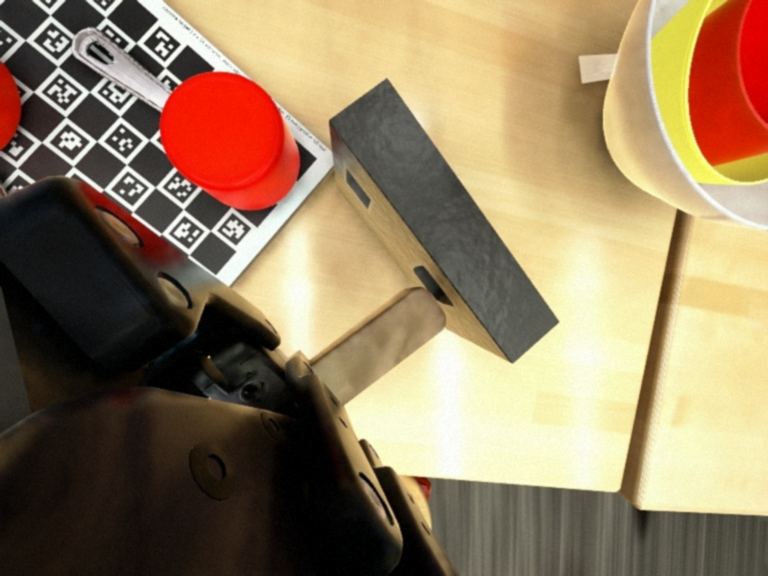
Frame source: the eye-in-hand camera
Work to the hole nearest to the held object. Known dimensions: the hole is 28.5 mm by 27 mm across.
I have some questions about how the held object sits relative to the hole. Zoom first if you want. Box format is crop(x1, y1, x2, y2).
crop(250, 210, 490, 450)
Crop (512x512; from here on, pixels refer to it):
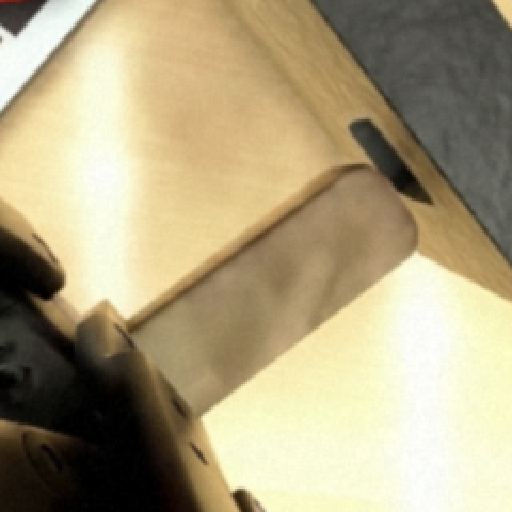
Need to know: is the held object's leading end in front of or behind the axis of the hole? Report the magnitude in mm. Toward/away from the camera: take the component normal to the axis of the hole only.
Hard to tell from this view: probably between 12 mm in front and 1 mm in front. I'd look again from closer, or from another side.
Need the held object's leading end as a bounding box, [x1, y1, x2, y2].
[340, 165, 421, 226]
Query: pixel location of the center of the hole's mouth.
x=386, y=161
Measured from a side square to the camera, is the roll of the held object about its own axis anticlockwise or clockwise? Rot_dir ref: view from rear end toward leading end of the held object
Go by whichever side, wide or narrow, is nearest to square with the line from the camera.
Clockwise
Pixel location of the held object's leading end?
x=377, y=196
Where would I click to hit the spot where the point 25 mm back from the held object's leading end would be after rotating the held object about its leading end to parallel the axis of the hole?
x=299, y=261
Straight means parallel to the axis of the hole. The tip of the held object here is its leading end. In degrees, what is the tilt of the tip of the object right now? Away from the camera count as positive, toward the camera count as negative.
+14°
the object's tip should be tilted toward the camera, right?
yes
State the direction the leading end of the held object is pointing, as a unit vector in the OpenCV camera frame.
[0.76, -0.57, 0.31]
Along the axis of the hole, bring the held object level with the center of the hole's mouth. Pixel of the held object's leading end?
x=404, y=174
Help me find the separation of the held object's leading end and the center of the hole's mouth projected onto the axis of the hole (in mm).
9 mm
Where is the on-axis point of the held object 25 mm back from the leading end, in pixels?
x=301, y=258
